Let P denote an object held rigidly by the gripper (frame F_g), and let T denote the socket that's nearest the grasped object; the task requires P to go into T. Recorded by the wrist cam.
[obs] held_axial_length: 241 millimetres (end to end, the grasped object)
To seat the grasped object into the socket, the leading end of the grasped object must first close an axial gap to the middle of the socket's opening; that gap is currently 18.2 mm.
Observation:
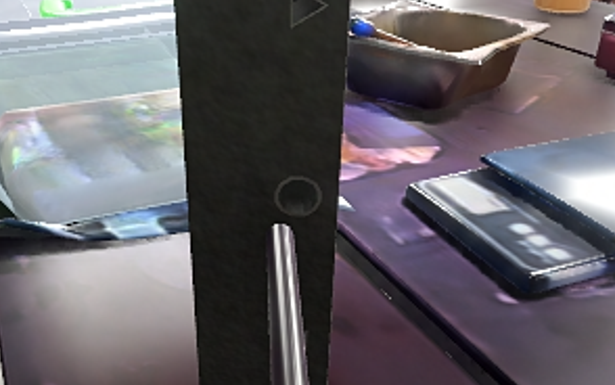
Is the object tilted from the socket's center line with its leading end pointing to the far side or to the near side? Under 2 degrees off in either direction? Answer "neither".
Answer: neither
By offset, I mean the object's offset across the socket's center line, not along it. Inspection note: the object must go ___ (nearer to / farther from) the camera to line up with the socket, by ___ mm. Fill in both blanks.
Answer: Nearer to, 2.3 mm
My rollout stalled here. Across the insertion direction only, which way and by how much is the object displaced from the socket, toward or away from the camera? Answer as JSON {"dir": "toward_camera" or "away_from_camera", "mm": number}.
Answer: {"dir": "away_from_camera", "mm": 2.3}
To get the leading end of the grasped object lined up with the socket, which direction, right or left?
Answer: right
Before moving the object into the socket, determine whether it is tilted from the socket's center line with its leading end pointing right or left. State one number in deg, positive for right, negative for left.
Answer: -1
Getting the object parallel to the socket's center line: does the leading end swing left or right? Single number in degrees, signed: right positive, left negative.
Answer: 1
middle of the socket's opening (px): (298, 196)
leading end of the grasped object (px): (279, 235)
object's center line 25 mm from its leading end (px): (285, 284)
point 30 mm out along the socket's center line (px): (306, 246)
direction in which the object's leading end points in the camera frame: [-0.05, -0.52, 0.85]
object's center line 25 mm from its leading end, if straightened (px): (284, 283)
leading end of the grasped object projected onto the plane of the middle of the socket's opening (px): (276, 206)
